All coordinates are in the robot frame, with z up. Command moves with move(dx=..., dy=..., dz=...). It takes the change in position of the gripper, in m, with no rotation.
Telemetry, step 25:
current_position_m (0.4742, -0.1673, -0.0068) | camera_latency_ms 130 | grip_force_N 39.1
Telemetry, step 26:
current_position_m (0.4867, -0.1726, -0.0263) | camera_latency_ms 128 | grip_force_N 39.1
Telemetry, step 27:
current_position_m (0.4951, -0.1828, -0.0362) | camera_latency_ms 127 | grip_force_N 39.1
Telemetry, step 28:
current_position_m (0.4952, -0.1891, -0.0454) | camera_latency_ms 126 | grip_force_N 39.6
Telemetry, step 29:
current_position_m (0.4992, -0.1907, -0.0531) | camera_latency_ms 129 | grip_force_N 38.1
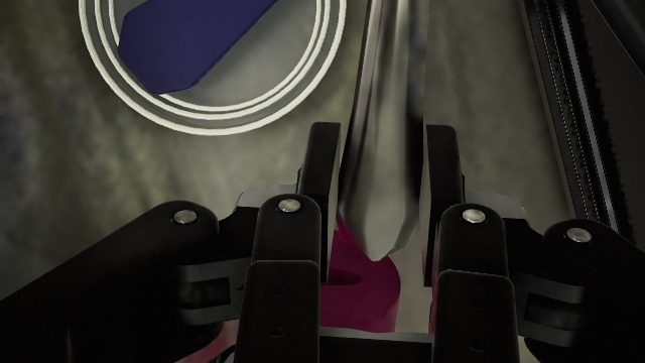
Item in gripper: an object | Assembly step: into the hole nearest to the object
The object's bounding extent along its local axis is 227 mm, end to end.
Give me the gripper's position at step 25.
(0.4742, -0.1673, -0.0068)
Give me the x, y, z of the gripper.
(0.4992, -0.1907, -0.0531)
